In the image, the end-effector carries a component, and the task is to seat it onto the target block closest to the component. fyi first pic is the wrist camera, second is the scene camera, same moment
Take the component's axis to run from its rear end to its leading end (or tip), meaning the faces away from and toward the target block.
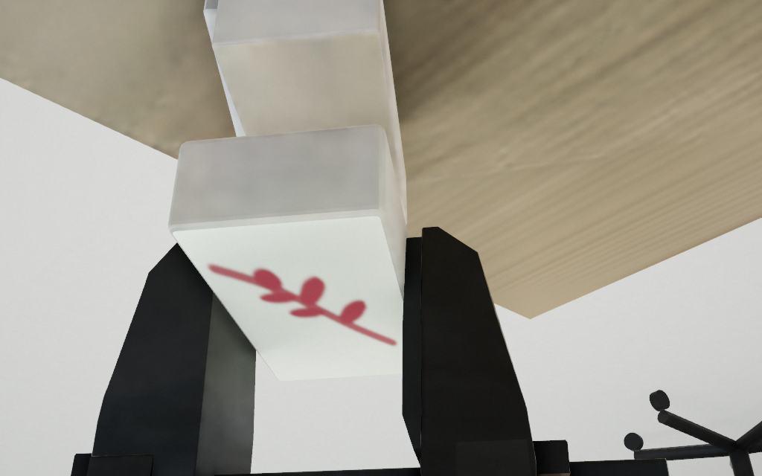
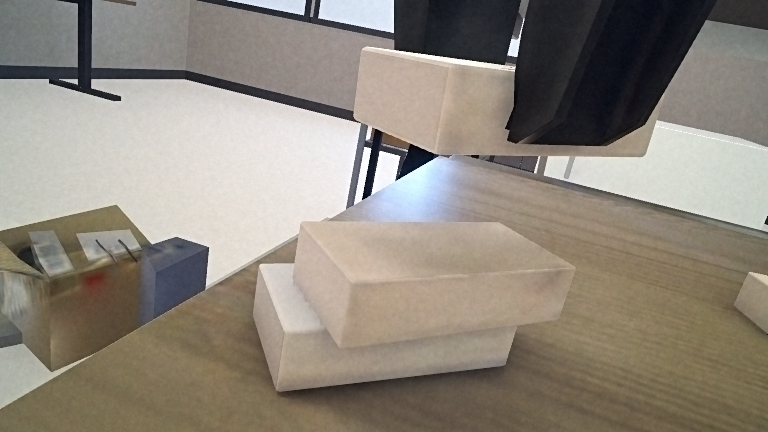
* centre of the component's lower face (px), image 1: (322, 236)
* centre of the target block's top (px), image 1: (322, 149)
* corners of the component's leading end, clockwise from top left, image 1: (176, 138), (384, 119), (424, 304), (281, 313)
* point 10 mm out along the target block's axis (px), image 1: (321, 189)
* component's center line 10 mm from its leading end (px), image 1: (320, 287)
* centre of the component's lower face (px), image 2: (503, 139)
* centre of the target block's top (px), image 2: (442, 244)
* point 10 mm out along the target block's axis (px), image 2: (452, 203)
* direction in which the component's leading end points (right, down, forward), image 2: [-0.14, 0.93, 0.33]
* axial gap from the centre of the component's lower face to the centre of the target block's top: 26.1 mm
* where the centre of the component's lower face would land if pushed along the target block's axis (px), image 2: (474, 247)
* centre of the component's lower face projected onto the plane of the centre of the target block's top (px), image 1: (326, 122)

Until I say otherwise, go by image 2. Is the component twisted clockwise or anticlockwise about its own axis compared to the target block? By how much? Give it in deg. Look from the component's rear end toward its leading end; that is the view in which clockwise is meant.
anticlockwise, 2°

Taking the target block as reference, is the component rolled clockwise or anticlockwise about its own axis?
anticlockwise

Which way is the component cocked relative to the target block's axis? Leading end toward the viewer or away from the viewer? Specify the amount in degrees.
away, 1°

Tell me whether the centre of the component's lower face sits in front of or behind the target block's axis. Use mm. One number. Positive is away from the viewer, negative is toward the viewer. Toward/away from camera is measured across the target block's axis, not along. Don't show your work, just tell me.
3.6

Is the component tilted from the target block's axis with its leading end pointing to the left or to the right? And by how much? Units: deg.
right, 3°

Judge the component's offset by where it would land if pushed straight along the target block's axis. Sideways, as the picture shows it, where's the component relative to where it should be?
Too far right

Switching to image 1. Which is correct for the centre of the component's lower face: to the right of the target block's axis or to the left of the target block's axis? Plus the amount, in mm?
right, 0.6 mm
